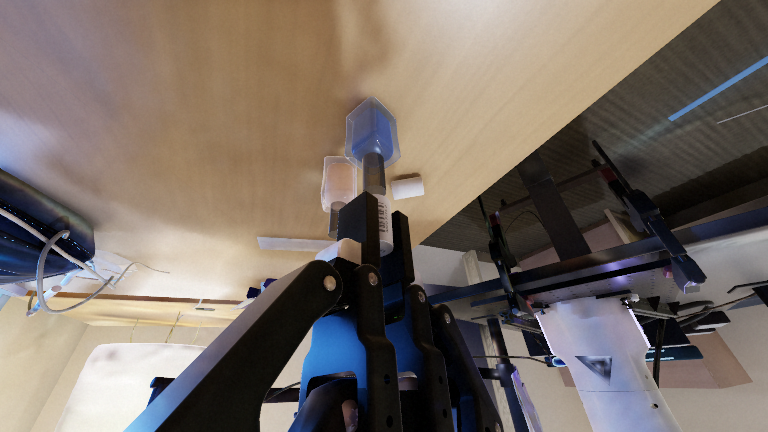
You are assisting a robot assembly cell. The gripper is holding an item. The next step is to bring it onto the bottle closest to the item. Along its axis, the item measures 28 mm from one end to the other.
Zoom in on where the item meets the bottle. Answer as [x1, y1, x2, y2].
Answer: [320, 150, 420, 250]
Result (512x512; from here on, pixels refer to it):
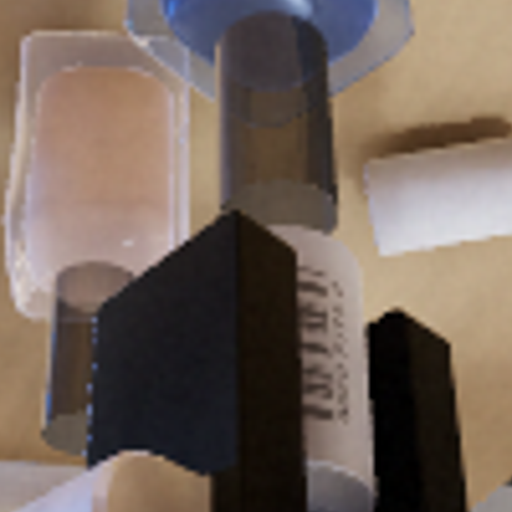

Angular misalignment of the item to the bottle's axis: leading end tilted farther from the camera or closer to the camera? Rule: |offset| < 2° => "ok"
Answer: Farther

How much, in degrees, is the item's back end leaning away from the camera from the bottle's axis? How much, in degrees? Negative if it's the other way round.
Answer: -4

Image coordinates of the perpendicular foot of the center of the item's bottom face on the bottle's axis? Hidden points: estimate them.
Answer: (281,278)

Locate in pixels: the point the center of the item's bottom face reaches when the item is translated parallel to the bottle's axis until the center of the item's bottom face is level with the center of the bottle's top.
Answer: (276,219)

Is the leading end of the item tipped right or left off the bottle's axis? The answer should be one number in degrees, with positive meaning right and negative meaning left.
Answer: +1

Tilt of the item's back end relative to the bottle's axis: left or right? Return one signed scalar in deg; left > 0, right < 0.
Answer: +1

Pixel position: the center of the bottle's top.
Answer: (278,218)

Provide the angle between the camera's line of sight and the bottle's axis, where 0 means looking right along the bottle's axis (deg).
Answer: 52°

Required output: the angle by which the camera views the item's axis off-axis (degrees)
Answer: 51°

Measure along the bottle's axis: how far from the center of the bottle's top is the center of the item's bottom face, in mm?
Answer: 7.8 mm

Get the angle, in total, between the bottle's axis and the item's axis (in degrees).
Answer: 4°
